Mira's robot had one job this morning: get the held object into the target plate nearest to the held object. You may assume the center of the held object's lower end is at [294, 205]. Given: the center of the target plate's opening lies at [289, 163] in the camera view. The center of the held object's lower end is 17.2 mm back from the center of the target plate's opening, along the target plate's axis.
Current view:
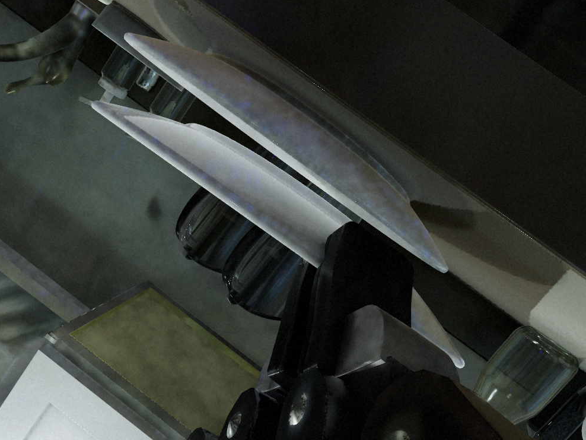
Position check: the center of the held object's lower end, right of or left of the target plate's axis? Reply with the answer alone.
Right
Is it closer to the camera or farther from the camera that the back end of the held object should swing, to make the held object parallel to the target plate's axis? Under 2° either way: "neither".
Farther
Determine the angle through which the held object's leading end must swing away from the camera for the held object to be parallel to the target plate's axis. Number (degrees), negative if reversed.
-11
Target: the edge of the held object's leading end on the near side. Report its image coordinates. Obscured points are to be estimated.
[316, 191]
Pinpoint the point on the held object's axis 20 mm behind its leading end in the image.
[273, 235]
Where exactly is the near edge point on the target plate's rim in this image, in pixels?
[281, 149]
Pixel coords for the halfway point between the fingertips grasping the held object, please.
[355, 258]
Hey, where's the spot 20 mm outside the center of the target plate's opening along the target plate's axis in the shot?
[269, 190]
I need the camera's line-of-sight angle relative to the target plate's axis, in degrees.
89°
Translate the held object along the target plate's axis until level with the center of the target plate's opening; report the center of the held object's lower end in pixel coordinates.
[313, 179]
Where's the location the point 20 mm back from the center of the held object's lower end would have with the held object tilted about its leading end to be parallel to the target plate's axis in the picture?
[273, 234]
